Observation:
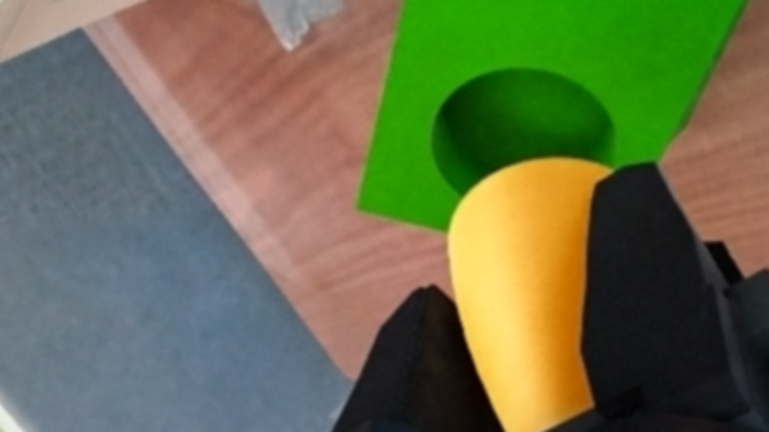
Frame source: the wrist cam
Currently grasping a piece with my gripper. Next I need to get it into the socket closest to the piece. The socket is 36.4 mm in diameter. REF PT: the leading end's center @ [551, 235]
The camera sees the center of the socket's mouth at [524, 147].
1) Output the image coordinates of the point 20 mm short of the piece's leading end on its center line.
[562, 325]
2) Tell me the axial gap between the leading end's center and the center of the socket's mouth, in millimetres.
28
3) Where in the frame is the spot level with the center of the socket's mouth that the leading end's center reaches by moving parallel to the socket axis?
[554, 138]
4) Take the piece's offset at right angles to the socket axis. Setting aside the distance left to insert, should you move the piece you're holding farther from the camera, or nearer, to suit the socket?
Farther
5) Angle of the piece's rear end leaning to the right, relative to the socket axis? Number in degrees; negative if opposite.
6
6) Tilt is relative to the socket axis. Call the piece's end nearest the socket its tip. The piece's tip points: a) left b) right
a
